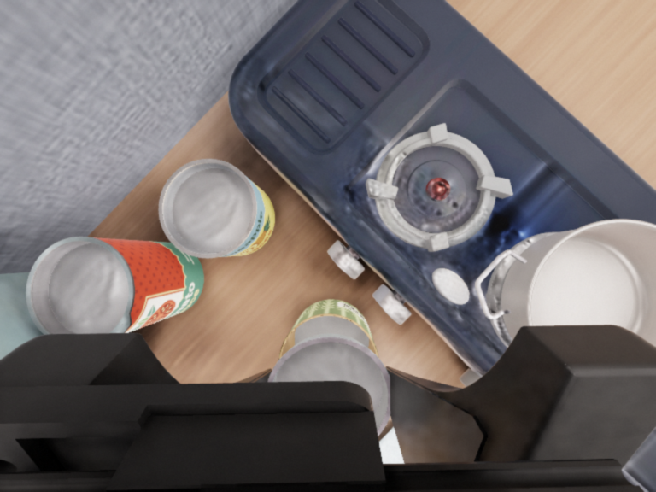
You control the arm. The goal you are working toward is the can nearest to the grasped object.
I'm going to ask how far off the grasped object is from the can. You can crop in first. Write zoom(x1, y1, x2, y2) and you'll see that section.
zoom(230, 280, 440, 490)
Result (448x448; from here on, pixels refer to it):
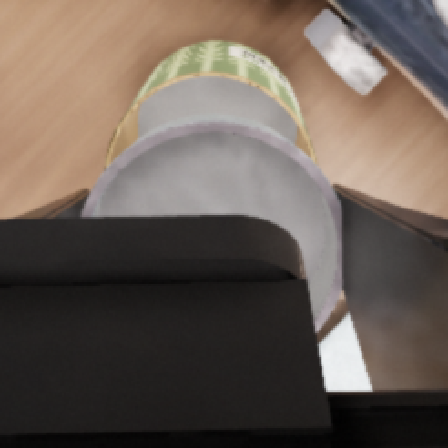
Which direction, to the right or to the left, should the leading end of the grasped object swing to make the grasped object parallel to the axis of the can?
right
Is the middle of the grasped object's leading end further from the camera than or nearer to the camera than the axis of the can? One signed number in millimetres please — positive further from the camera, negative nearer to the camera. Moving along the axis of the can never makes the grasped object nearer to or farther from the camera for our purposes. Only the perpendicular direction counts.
1
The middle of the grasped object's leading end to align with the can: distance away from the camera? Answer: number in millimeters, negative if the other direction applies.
-1
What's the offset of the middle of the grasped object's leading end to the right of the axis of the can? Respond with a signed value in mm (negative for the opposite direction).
1
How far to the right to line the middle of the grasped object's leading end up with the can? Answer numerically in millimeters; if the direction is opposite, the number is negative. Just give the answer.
-1
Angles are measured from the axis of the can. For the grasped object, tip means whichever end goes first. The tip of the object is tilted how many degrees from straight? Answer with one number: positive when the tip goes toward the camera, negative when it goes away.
+6°
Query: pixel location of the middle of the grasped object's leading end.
(212, 225)
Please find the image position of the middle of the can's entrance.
(210, 179)
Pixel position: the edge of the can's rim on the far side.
(202, 283)
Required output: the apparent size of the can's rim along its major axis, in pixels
209
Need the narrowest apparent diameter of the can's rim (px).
202
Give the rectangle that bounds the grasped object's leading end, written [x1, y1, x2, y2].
[95, 113, 327, 334]
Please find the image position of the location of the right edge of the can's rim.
(314, 189)
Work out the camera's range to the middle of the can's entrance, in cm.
18.3 cm
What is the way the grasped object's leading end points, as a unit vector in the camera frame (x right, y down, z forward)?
[-0.02, -0.08, 1.00]
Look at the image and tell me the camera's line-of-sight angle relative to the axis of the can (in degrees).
23
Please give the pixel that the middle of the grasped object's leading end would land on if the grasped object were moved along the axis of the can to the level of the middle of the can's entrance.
(214, 184)
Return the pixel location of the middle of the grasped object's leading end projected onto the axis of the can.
(207, 219)
